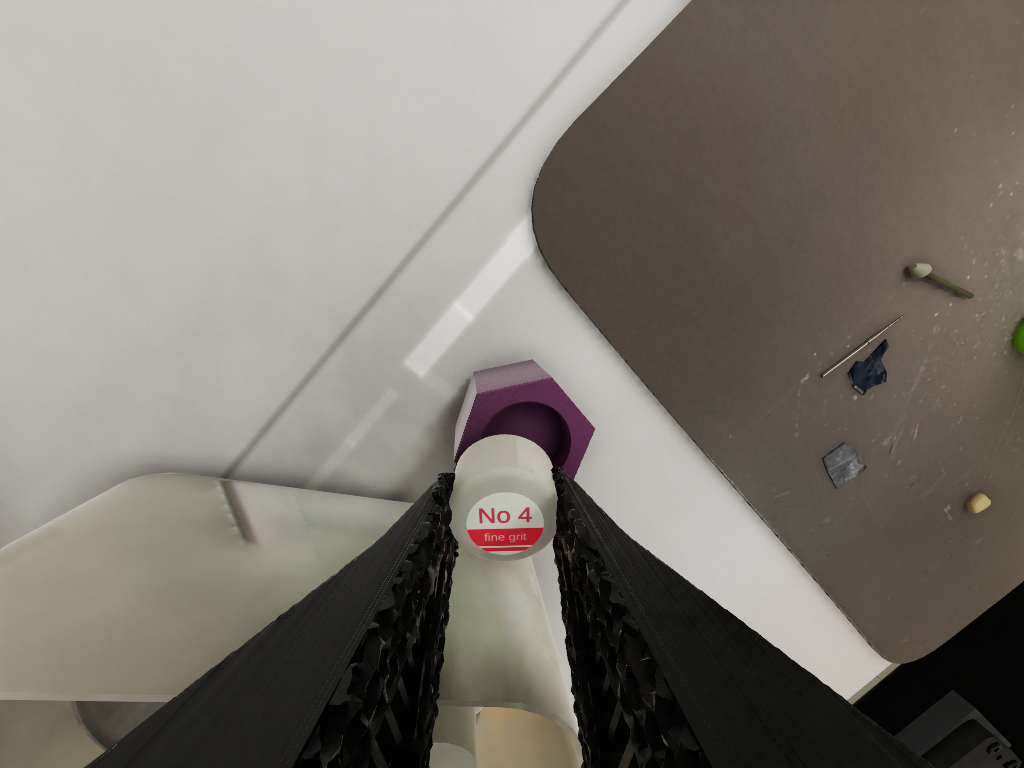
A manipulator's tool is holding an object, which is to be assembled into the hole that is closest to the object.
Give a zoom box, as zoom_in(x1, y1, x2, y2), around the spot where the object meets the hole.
zoom_in(410, 370, 640, 600)
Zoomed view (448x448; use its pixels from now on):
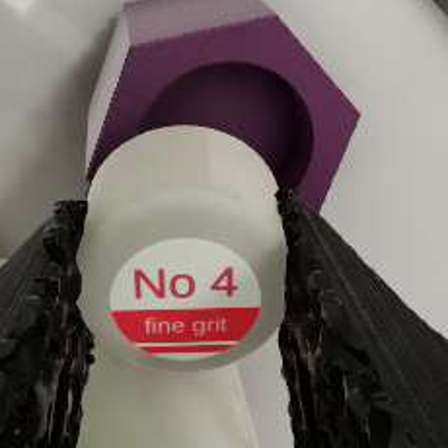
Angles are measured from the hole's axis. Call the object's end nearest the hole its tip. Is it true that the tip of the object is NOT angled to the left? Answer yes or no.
yes
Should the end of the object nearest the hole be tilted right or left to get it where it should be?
left
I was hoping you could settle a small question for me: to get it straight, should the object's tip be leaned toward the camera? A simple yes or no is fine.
No
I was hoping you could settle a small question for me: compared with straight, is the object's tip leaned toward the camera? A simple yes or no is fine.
Yes
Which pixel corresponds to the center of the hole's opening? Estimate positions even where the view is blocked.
(226, 147)
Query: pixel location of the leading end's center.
(184, 210)
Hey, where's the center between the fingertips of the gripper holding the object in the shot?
(183, 231)
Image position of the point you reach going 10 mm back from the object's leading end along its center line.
(184, 252)
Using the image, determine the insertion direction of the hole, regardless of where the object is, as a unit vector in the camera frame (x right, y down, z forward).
[-0.14, -0.26, 0.96]
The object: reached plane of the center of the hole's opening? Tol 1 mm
No
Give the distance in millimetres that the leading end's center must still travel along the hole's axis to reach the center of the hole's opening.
14.1 mm
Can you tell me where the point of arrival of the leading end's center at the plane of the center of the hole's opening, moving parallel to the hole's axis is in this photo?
(174, 168)
